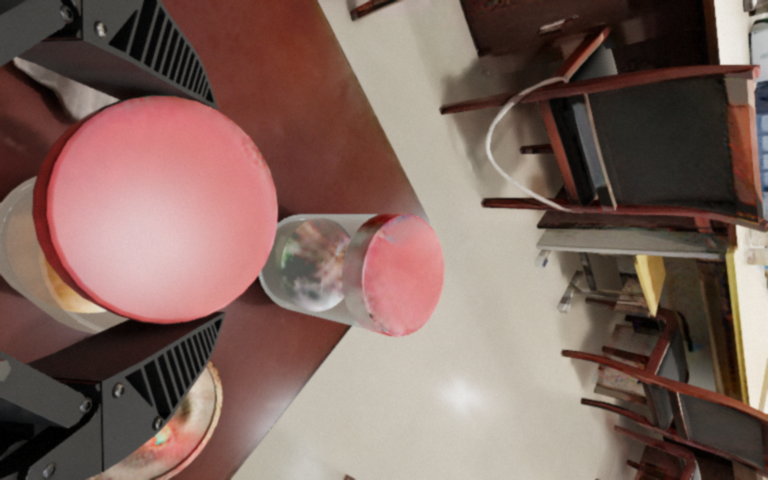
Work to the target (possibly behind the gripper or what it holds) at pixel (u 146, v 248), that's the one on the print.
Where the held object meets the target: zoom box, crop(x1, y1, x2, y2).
crop(0, 30, 410, 440)
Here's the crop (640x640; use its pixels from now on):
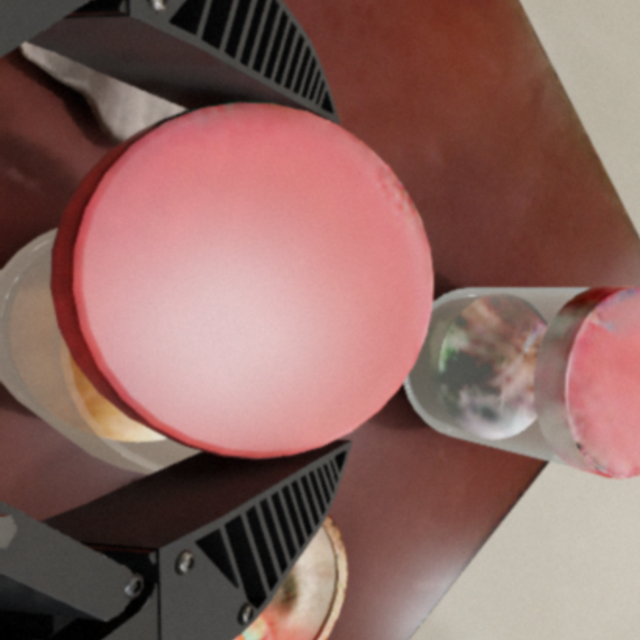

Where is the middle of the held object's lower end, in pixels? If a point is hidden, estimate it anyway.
[254, 282]

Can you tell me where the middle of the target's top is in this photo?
[228, 341]

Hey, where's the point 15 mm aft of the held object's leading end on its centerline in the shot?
[283, 282]

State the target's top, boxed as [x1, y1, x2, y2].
[60, 203, 356, 479]

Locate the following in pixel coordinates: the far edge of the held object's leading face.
[401, 296]

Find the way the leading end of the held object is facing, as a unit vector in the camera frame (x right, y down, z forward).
[-0.72, -0.05, 0.69]

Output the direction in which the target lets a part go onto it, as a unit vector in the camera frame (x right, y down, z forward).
[-0.70, -0.04, 0.71]

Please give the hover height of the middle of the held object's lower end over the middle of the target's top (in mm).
16 mm

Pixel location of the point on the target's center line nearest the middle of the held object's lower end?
[253, 345]

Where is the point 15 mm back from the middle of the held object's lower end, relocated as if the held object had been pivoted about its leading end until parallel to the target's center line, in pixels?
[281, 282]

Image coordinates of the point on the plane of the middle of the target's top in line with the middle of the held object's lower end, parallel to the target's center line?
[228, 282]

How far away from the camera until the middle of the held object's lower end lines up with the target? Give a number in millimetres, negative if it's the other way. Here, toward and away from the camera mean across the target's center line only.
+1

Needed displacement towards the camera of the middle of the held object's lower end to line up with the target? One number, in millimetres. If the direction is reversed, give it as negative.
-1

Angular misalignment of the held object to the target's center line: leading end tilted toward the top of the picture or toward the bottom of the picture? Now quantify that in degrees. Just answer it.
up, 0.4 degrees

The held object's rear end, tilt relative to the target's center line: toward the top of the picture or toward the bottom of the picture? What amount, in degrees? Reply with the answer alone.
down, 0.4 degrees
